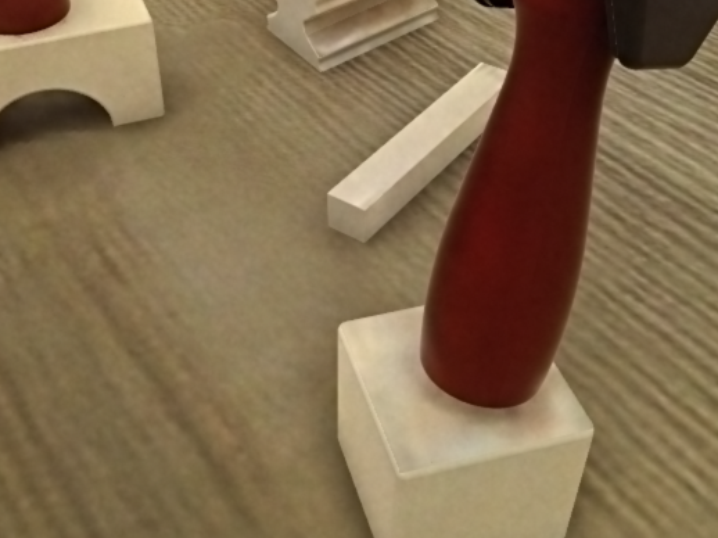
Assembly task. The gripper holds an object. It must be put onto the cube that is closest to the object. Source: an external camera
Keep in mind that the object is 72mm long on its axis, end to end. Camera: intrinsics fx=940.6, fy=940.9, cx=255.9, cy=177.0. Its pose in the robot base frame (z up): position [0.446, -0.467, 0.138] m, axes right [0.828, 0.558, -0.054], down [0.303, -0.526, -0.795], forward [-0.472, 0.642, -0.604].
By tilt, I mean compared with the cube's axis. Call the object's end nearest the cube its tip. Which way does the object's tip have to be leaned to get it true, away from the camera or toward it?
Away
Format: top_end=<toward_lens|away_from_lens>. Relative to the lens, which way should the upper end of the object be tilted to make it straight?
top_end=toward_lens
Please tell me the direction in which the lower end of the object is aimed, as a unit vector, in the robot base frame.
[-0.05, -0.14, -0.99]
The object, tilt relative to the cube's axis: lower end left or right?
Left
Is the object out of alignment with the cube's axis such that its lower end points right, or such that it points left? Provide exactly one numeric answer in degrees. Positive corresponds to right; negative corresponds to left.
-5.5
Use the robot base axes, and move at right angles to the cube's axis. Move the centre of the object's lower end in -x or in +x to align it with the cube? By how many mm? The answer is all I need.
-x, 3.3 mm
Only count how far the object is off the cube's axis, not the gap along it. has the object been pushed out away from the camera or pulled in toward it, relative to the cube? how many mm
pulled in toward the camera, 1.7 mm
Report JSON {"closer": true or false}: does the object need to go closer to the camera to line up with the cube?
{"closer": false}
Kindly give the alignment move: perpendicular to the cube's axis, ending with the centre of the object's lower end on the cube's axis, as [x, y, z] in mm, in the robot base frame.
[-3.3, 0.7, 0.0]
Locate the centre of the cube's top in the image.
(458, 368)
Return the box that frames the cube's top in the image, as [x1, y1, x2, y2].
[335, 283, 599, 472]
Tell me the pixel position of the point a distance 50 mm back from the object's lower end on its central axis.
(564, 48)
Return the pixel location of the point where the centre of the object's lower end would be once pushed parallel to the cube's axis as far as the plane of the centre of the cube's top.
(477, 380)
